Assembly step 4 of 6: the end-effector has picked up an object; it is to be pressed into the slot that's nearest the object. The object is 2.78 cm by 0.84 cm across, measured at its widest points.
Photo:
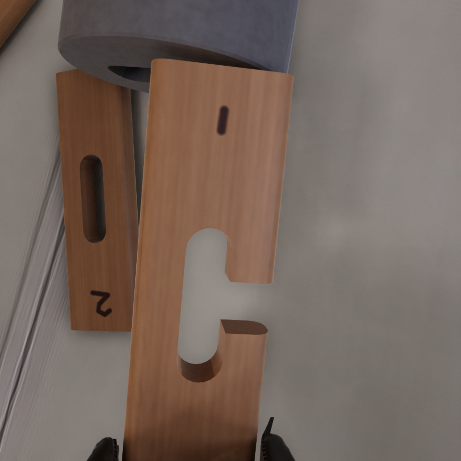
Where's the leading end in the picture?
(223, 71)

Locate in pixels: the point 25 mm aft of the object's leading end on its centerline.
(211, 198)

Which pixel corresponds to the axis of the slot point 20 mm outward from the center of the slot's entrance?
(162, 159)

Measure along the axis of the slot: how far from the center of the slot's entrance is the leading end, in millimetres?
2 mm

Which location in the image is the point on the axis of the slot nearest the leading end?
(173, 86)

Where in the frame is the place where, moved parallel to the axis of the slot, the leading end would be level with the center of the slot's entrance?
(224, 60)

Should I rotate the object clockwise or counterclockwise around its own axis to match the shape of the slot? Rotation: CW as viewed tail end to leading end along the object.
counterclockwise

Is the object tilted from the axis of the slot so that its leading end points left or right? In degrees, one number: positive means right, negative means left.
-3.5

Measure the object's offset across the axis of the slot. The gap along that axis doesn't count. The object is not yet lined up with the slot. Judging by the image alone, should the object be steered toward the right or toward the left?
Toward the left

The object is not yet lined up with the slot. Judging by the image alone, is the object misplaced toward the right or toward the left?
Toward the right

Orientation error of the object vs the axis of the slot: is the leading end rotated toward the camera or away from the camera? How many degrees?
toward, 1.2°

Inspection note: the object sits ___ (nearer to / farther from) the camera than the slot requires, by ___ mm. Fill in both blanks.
Nearer to, 21 mm

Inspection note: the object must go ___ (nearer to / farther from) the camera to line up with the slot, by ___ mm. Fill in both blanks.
Farther from, 21 mm
